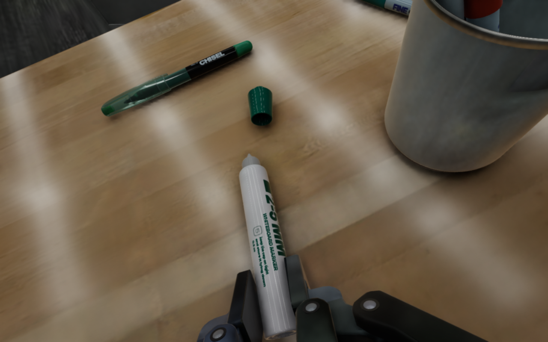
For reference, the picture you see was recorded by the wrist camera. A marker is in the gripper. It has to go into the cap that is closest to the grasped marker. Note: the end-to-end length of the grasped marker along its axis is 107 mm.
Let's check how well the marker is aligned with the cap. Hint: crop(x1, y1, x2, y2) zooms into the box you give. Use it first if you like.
crop(190, 90, 330, 230)
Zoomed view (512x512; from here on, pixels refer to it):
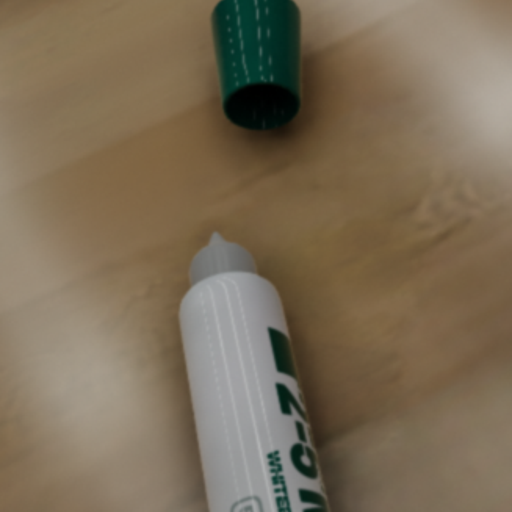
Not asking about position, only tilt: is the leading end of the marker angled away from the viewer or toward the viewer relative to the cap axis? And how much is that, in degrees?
Away, 9°
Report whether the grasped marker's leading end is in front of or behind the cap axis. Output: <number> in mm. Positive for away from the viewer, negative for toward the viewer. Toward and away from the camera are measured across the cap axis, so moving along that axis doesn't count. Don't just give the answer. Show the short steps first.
Leading end at (215, 234), cap at (261, 107)
Gap along the axis ≈ 26.3 mm
Pushed straight in, it lands at (210, 117)
Its miss has a component of 7.6 px away from the viewer
Scale that way ≈ 3.25 px/mm
Offset = 7.6 / 3.25 = 2.3 mm
=> +2.3
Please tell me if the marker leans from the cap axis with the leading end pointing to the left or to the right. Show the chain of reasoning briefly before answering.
Leading end at (215, 234)
50 mm back along its center line: (263, 480)
If it were straight, that would be at (226, 504)
The difference has a component of 38.6 px to the right
At about 6.45 px/mm, that's 38.6 / 6.45 = 6.0 mm
Its rear end leans asin(6.0 / 50) = 7° that way, so its leading end points to the left
=> Left
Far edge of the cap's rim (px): (262, 129)
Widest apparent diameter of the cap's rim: 72 px
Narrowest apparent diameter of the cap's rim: 45 px
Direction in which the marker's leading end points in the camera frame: [-0.20, -0.79, 0.59]
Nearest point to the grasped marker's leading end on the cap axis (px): (270, 224)
